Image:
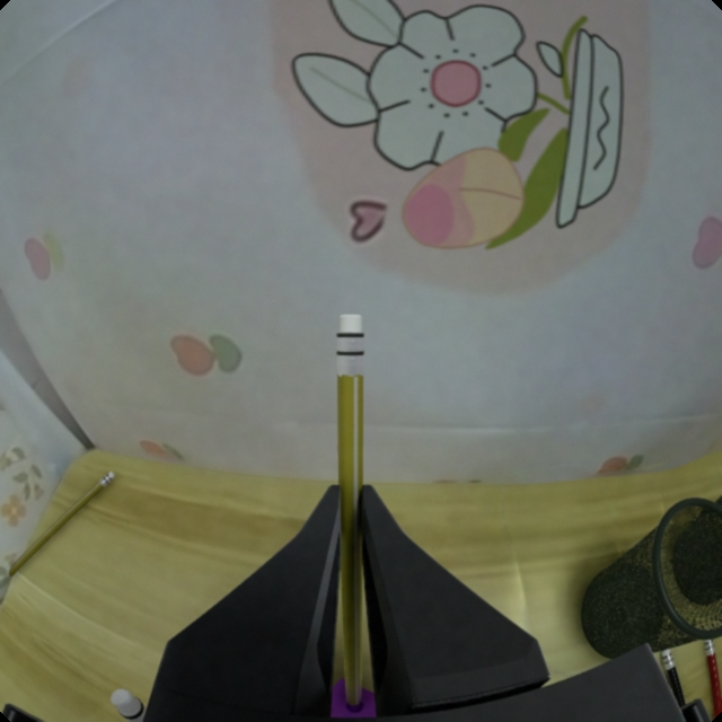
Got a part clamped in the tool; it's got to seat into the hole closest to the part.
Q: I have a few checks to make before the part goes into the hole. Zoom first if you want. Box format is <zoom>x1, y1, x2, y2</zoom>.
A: <zoom>290, 602, 410, 722</zoom>
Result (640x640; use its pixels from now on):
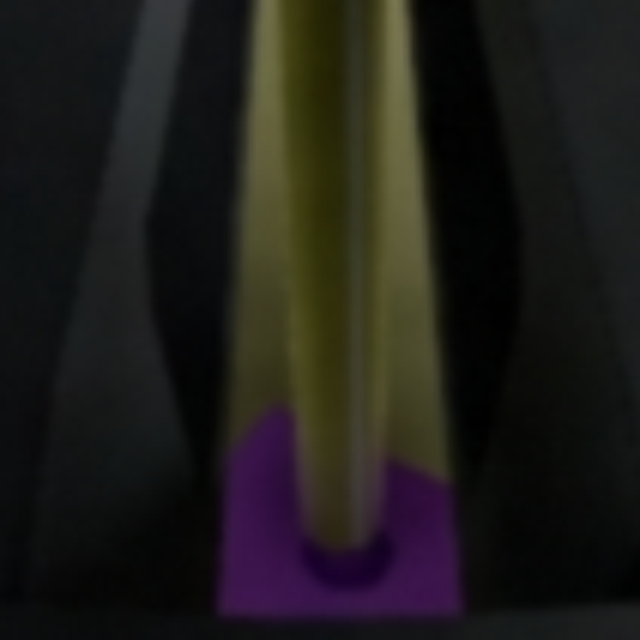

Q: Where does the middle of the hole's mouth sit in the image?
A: (347, 554)

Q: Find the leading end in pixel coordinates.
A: (341, 522)

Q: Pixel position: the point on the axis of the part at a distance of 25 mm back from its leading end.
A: (339, 397)

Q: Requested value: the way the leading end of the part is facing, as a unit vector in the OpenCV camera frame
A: [0.00, 1.00, 0.08]

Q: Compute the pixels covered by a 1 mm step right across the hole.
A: 10.8

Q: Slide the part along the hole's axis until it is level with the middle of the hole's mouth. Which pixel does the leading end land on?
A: (341, 523)

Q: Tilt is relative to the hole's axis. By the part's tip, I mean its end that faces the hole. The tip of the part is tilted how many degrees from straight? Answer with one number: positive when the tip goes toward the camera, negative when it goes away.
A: +5°

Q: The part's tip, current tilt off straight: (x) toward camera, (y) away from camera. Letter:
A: x

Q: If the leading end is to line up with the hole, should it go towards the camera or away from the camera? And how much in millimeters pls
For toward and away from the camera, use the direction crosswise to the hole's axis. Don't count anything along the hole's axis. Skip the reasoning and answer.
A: 3.8 mm towards
